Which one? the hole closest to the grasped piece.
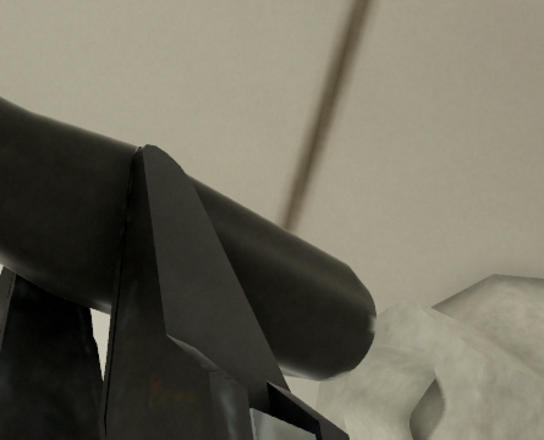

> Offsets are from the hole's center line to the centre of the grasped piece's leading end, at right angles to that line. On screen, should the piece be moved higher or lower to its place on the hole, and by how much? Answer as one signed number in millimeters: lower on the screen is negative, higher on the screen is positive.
-7.5 mm
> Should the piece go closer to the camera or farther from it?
Farther
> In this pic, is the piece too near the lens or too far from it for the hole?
Too near
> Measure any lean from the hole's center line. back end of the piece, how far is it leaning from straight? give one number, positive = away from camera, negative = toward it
-6°
